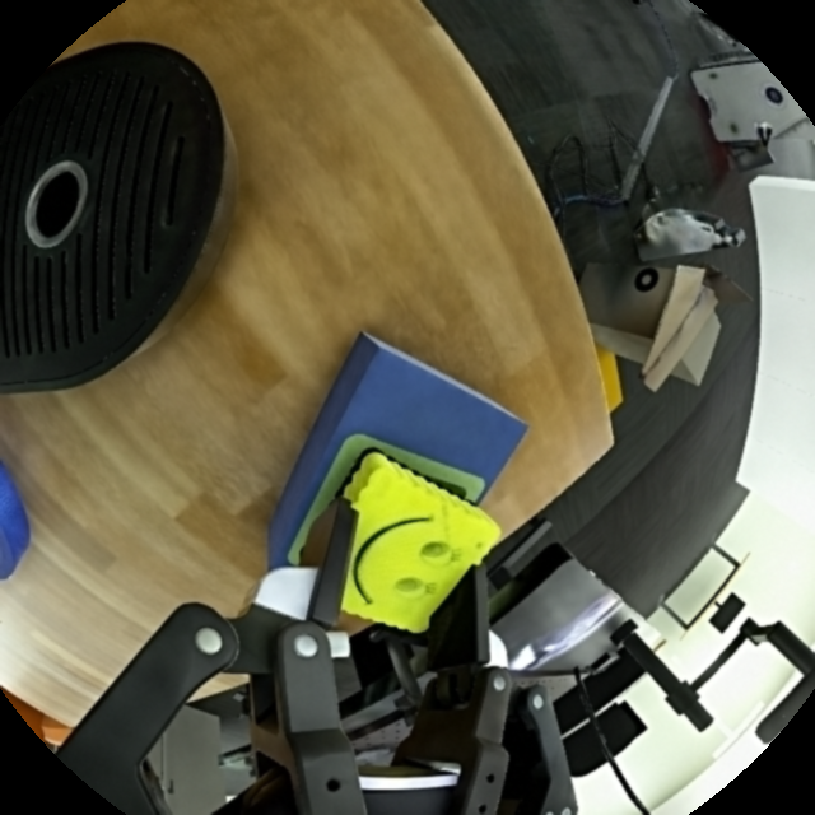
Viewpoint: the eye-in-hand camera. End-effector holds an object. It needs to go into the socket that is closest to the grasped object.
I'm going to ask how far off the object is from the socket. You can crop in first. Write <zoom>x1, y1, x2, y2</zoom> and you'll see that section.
<zoom>220, 320, 510, 610</zoom>
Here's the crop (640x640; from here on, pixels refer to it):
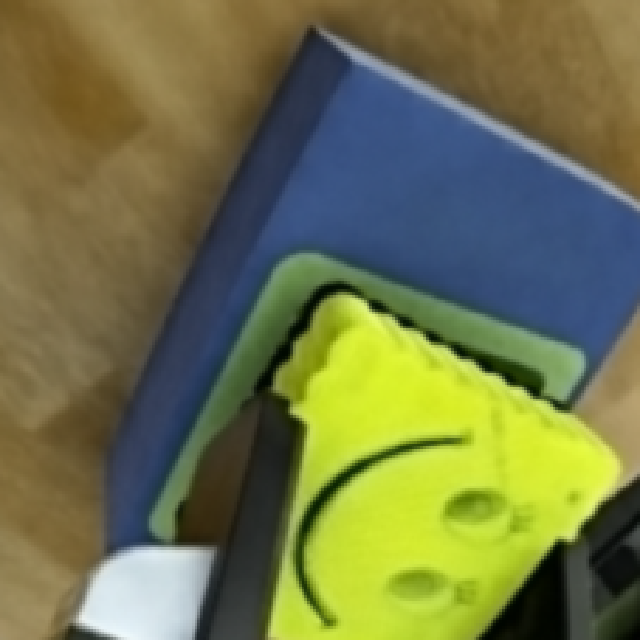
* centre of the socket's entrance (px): (371,452)
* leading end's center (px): (374,470)
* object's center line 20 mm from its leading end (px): (404,537)
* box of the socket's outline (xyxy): [184, 291, 554, 563]
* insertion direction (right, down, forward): [-0.31, -0.36, 0.88]
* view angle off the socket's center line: 44 degrees
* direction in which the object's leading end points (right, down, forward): [-0.26, -0.16, 0.95]
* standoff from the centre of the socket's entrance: 9.2 mm
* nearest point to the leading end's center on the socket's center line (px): (386,487)
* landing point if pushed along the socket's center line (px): (360,435)
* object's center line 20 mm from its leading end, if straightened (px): (412,557)
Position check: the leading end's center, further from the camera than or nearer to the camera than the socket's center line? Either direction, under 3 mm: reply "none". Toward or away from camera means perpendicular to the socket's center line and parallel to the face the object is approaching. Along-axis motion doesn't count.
nearer
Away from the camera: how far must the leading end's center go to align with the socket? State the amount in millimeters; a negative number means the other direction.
5.0
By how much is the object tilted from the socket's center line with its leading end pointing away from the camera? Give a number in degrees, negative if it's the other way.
13
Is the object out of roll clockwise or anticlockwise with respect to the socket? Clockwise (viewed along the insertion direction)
clockwise
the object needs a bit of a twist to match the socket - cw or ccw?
ccw
